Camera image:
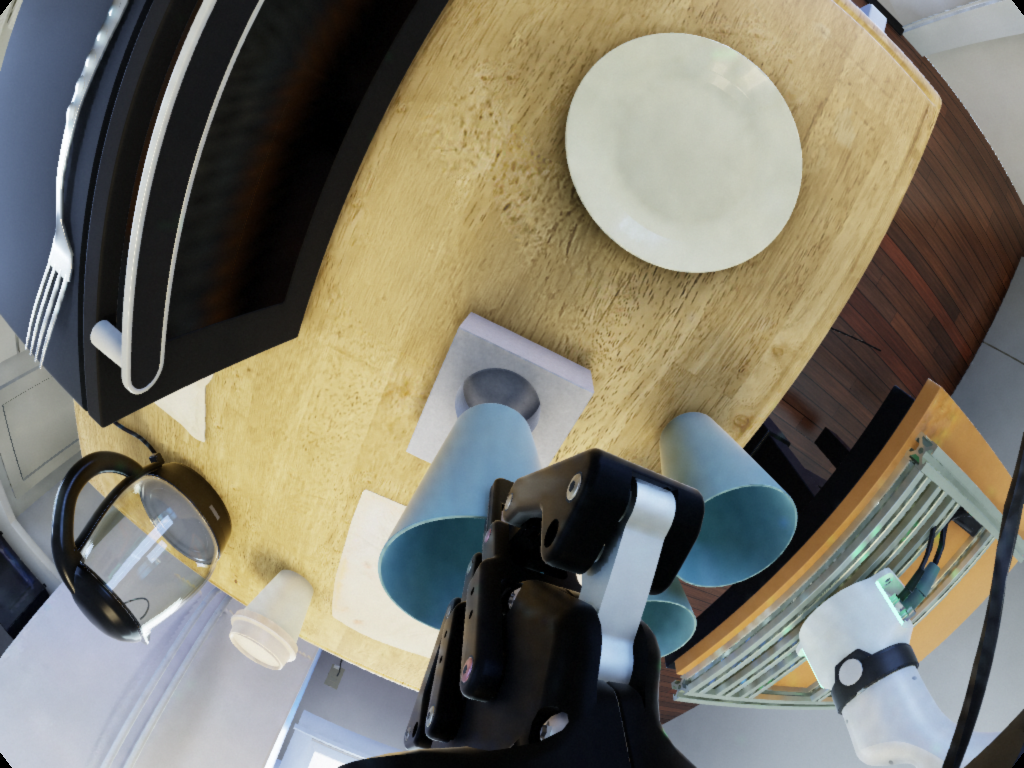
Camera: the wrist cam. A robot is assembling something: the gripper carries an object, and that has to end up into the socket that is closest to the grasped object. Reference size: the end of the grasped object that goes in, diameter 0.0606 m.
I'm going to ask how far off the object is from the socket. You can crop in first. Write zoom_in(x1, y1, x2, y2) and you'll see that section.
zoom_in(310, 320, 630, 640)
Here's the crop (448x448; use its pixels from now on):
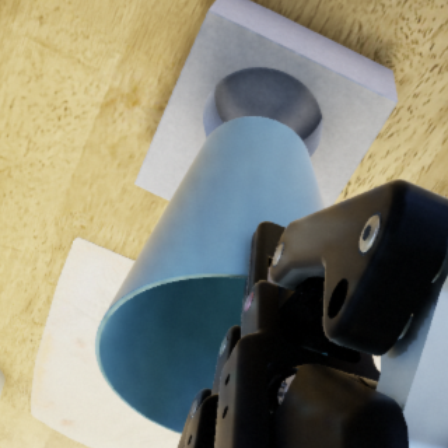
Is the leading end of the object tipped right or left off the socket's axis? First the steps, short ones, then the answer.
Leading end at (254, 163)
50 mm back along its center line: (247, 227)
If it were straight, that would be at (237, 224)
The difference has a component of 11.0 px right
At about 2.44 px/mm, that's 11.0 / 2.44 = 4.5 mm
Its rear end leans asin(4.5 / 50) = 5° that way, so its leading end points left
=> left
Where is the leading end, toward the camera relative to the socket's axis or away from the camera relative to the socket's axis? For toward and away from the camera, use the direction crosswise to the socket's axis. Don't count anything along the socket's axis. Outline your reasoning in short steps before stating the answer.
Leading end at (254, 163), socket at (262, 123)
Gap along the axis ≈ 22.4 mm
Pushed straight in, it lands at (261, 141)
Its miss has a component of 16.9 px away from the camera
Scale that way ≈ 1.73 px/mm
Offset = 16.9 / 1.73 = 9.8 mm
=> away
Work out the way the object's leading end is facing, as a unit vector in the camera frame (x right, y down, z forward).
[0.02, -0.42, 0.91]
